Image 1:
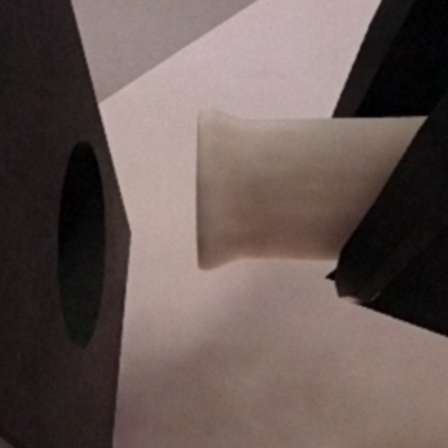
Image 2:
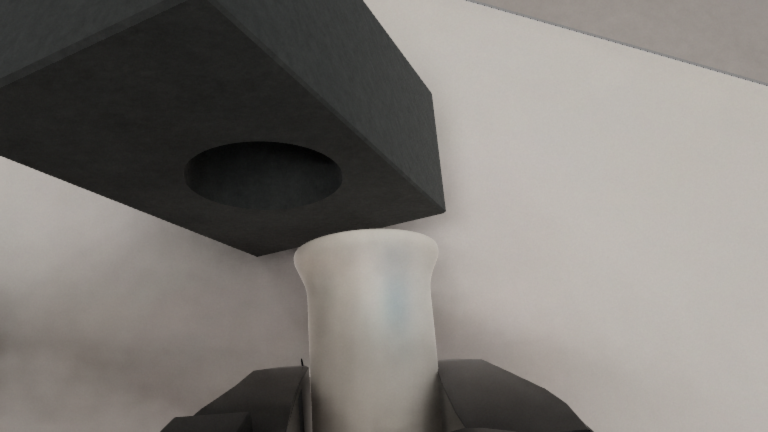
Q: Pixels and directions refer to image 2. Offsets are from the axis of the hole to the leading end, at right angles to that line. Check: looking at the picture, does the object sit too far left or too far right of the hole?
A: Too far right
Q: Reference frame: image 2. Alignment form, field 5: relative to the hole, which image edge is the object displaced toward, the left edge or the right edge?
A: Right edge
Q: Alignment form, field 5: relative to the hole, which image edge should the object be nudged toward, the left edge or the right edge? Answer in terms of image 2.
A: Left edge
